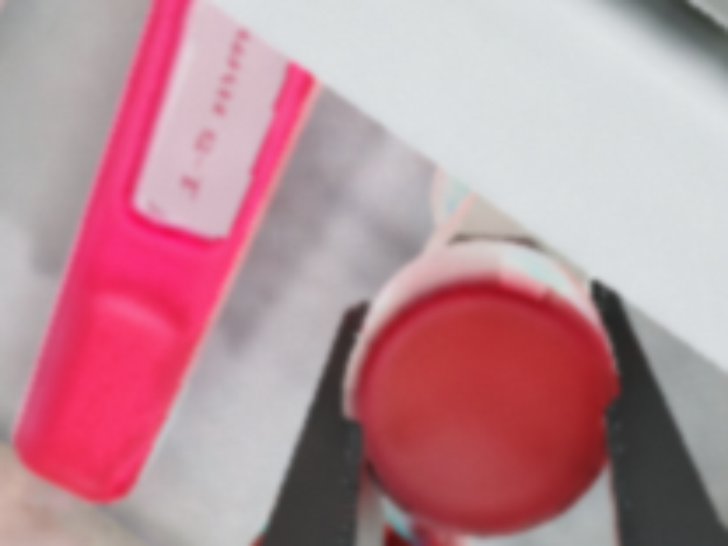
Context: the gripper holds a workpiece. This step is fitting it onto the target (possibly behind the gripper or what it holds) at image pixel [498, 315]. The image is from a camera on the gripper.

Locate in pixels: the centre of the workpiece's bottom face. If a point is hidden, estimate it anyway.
(485, 363)

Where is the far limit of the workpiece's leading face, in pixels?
(445, 479)

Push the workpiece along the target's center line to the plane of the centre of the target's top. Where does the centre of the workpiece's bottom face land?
(502, 318)

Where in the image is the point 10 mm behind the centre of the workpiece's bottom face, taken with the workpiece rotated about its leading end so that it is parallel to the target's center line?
(462, 425)

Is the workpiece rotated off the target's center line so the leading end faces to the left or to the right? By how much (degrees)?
Left, 4°

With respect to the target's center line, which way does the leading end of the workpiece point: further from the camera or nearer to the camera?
Further

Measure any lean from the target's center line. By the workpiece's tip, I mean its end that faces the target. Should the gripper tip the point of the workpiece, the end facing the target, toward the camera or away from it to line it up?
Toward the camera
